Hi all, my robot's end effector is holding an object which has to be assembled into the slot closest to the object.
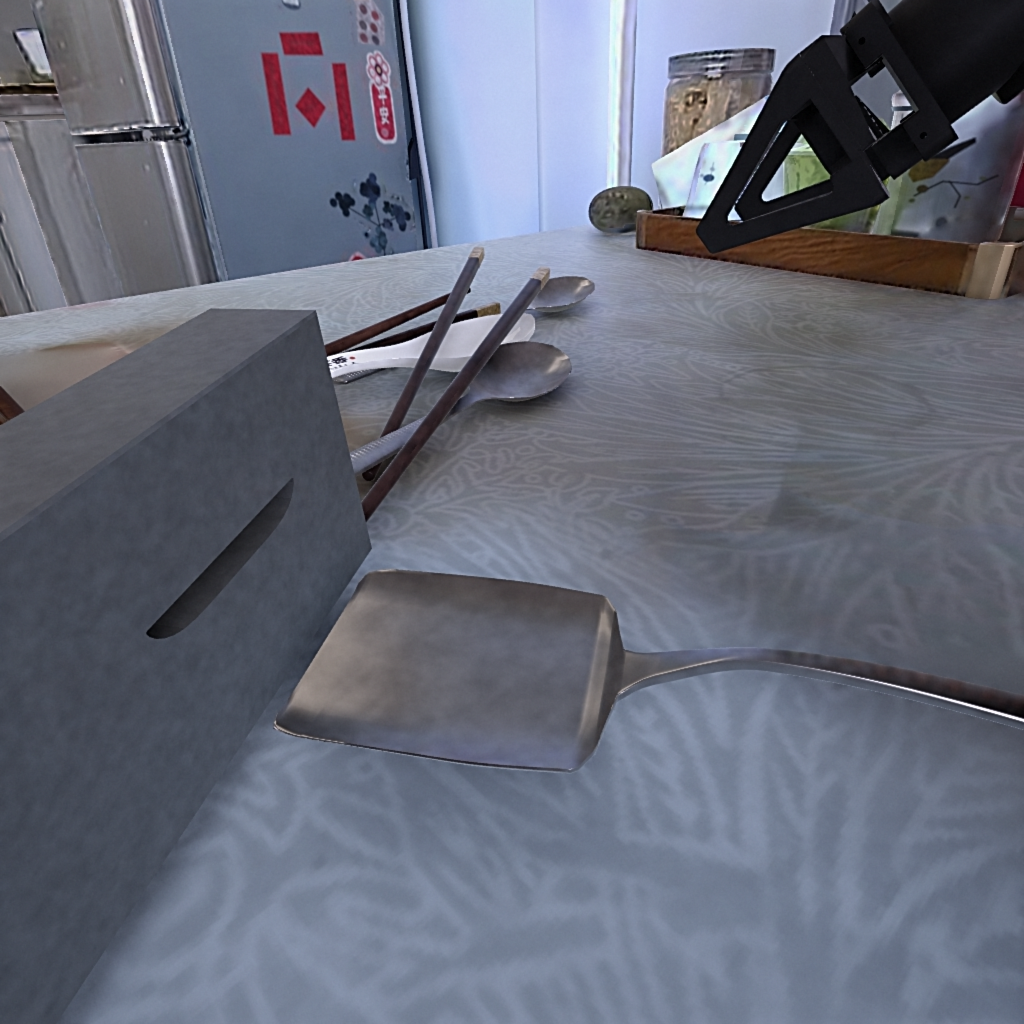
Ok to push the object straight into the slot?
No. Shift the object 12.4 mm toward the top of the picture and 10.6 mm nearer to the camera. Then push it straight in.
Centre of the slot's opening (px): (235, 556)
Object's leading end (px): (323, 643)
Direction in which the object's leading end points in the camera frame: [-0.97, -0.06, 0.23]
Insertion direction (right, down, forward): [-0.97, -0.09, 0.24]
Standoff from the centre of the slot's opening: 13.0 mm
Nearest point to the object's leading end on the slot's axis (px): (305, 564)
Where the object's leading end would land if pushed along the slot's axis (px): (257, 633)
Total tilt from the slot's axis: 1.3 degrees
